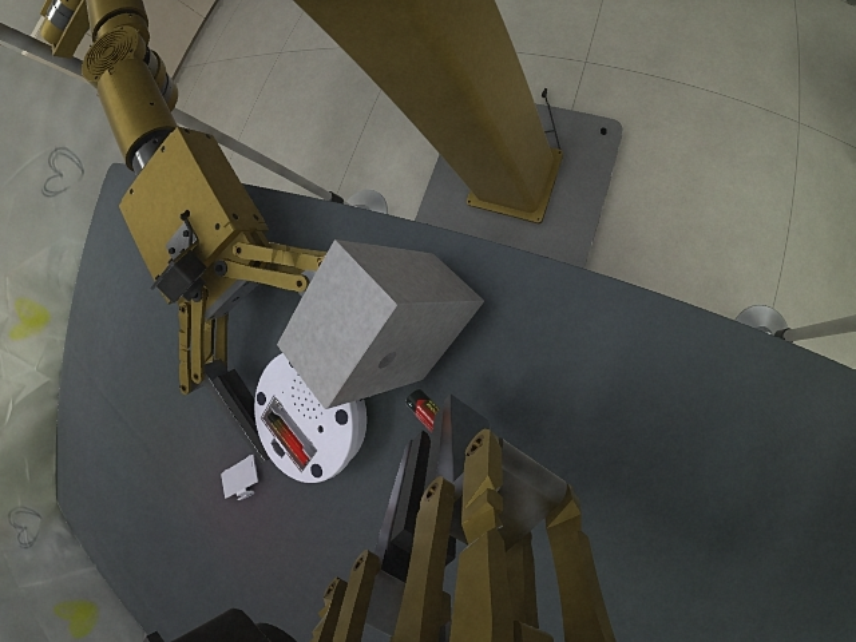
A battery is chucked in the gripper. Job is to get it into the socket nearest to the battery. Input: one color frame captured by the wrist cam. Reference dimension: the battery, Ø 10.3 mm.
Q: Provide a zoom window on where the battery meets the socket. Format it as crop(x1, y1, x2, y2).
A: crop(330, 330, 470, 470)
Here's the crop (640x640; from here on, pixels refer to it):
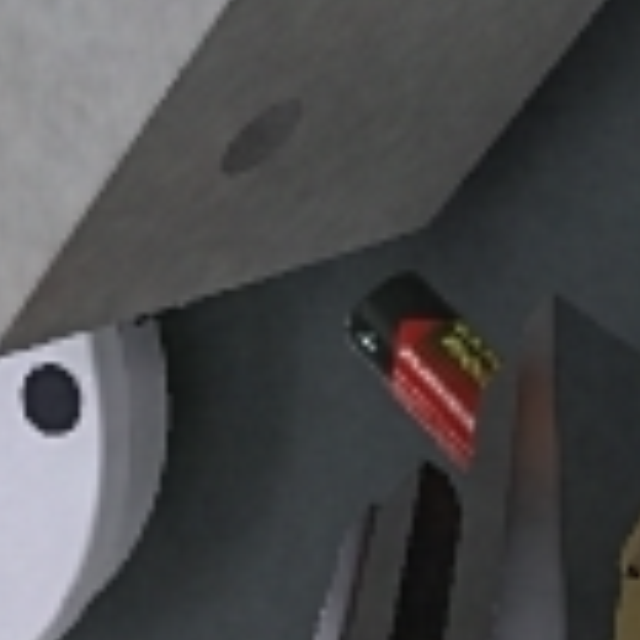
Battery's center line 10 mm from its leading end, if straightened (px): (441, 369)
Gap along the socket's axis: 20.1 mm
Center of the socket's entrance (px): (262, 137)
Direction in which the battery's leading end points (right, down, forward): [-0.63, -0.59, 0.50]
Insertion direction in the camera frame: [-0.66, -0.67, 0.36]
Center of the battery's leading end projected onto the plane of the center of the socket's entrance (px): (254, 161)
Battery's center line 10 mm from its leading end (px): (439, 365)
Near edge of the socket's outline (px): (249, 122)
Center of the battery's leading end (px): (377, 298)
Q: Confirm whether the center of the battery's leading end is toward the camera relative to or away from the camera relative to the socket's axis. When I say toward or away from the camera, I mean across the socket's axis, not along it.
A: Away
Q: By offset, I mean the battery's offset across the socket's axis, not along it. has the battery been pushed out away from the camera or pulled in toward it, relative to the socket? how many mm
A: pushed out away from the camera, 3.8 mm
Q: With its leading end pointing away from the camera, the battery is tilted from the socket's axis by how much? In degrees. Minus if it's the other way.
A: 10
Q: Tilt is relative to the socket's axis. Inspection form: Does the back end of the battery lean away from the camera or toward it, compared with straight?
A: The back end leans 10° toward the camera.
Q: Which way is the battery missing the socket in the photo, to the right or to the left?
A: It's missing it to the left.
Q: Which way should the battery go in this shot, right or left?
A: It should go right.
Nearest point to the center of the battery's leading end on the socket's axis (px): (387, 276)
